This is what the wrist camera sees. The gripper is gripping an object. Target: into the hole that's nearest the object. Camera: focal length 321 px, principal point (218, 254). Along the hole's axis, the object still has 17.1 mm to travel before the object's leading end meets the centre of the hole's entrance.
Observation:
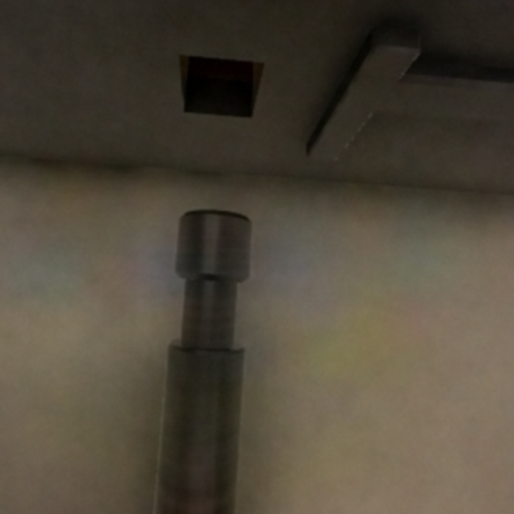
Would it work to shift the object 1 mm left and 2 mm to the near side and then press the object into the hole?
No. That move goes the wrong way. Swing the object's back end 7 degrees to the near side, pivoting on its leading end. Move the object 1 mm left and 2 mm to the far side. Then guide it straight in.

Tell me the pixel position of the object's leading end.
(216, 217)

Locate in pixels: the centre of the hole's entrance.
(219, 89)

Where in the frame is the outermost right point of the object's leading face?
(253, 220)

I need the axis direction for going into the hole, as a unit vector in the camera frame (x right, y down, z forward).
[0.06, -0.97, 0.23]

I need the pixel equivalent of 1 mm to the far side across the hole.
5.9

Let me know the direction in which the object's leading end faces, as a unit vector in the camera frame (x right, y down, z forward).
[0.07, -0.99, 0.10]

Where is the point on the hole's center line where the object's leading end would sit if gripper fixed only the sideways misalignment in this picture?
(210, 221)

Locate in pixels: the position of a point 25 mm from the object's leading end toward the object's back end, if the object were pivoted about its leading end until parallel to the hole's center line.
(199, 482)

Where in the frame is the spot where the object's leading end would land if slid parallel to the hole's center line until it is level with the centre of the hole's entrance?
(225, 81)
